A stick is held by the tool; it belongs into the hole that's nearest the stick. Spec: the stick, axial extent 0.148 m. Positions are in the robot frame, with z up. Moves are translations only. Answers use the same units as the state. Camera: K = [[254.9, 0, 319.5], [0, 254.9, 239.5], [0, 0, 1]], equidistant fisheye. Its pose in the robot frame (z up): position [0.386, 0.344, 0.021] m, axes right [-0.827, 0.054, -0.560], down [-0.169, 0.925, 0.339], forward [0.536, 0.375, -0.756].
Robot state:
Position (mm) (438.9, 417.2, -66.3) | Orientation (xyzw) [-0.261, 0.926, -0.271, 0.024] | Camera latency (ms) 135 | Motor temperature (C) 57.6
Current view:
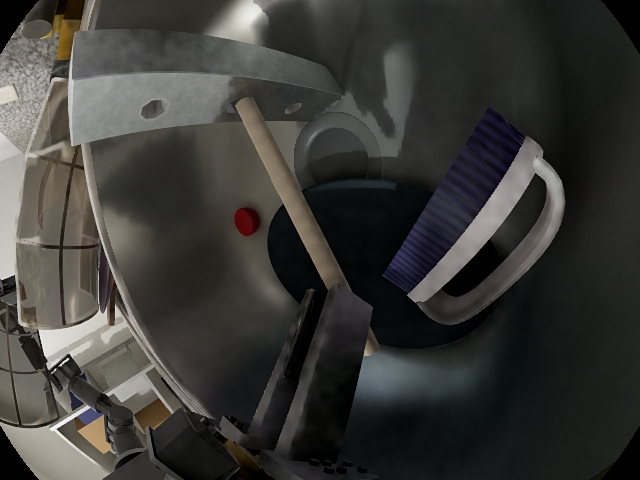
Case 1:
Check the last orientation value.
[-0.261, 0.926, -0.271, 0.024]
